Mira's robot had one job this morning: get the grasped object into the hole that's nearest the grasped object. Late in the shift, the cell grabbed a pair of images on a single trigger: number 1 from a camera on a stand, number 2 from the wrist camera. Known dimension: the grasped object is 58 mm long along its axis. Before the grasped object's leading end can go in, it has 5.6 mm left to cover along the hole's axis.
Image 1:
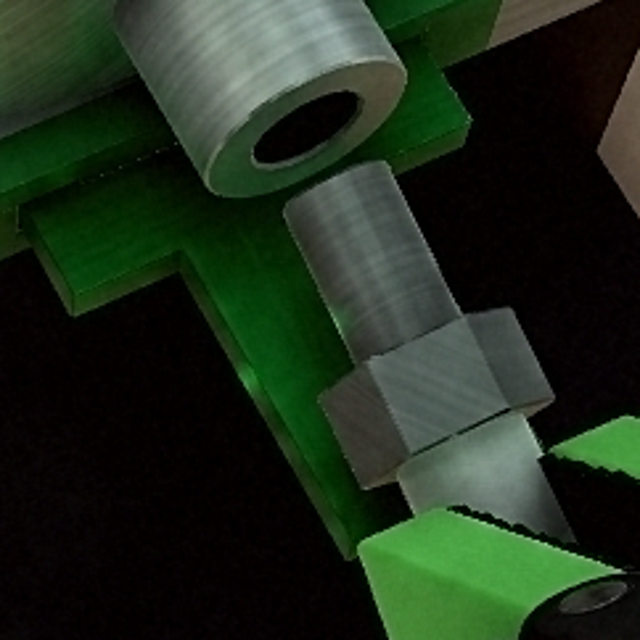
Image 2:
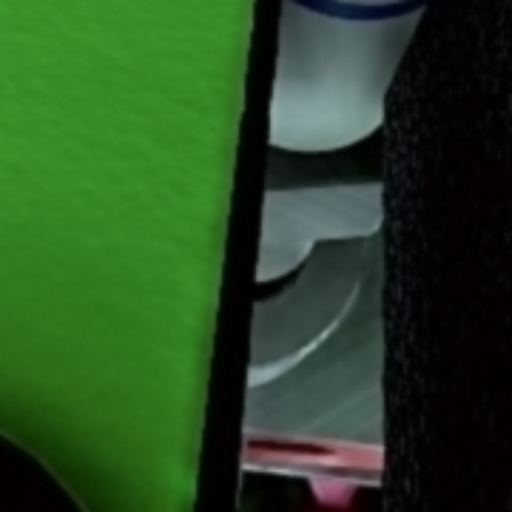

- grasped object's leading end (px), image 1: (333, 184)
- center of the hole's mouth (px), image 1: (306, 129)
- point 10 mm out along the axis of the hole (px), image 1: (363, 223)
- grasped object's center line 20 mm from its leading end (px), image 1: (433, 392)
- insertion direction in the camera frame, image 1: [-0.47, -0.83, 0.31]
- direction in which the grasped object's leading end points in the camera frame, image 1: [-0.42, -0.89, 0.15]
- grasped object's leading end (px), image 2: (249, 216)
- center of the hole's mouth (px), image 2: (238, 234)
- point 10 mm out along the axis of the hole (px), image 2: (247, 205)
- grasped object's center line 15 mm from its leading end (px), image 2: (279, 128)
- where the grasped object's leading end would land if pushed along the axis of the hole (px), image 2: (244, 231)
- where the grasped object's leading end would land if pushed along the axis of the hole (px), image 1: (302, 132)

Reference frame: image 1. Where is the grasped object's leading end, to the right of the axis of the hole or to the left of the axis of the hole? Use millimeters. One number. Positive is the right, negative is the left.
-1

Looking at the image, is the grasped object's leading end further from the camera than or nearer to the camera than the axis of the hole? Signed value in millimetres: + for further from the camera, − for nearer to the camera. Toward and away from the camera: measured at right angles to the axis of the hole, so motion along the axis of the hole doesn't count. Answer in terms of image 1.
0

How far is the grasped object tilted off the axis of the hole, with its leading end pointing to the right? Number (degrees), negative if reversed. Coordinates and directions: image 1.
5

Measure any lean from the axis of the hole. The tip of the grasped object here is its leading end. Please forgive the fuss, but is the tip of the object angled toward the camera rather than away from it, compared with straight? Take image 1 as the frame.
Yes

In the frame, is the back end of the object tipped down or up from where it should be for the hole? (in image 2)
up

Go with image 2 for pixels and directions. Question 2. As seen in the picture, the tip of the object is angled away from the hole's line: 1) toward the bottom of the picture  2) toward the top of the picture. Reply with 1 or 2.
1
